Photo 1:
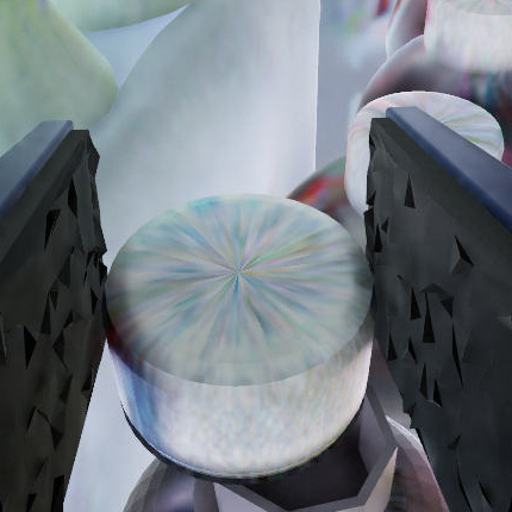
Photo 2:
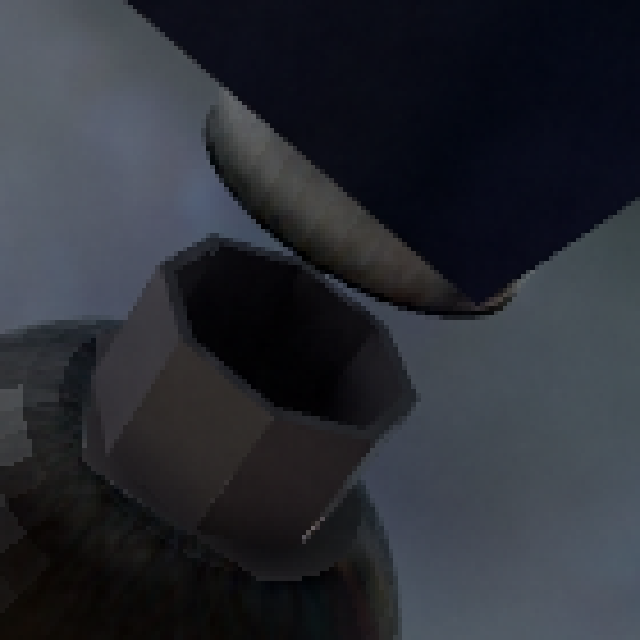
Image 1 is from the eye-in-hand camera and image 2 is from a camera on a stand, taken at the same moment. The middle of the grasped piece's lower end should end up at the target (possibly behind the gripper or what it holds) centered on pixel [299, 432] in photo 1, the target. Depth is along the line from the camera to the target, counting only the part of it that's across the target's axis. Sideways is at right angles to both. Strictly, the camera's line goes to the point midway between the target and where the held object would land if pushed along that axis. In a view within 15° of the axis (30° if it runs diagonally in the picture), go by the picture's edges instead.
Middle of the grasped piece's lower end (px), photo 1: (242, 371)
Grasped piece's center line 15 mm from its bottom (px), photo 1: (237, 292)
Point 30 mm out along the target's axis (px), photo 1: (302, 276)
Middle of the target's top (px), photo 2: (290, 332)
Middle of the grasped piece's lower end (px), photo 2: (361, 197)
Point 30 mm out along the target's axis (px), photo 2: (471, 66)
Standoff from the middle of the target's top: 12 mm
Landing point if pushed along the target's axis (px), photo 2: (299, 290)
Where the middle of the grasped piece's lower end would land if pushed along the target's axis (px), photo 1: (245, 424)
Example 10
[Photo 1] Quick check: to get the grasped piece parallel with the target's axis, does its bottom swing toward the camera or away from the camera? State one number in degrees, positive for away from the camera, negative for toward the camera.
-1
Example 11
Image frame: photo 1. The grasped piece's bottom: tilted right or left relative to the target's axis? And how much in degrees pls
0°
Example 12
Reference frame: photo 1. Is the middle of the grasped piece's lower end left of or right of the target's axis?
Left
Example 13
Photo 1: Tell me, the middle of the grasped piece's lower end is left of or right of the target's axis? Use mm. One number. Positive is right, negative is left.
-8
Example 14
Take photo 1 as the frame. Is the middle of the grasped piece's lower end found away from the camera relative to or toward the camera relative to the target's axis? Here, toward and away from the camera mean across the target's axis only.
Away
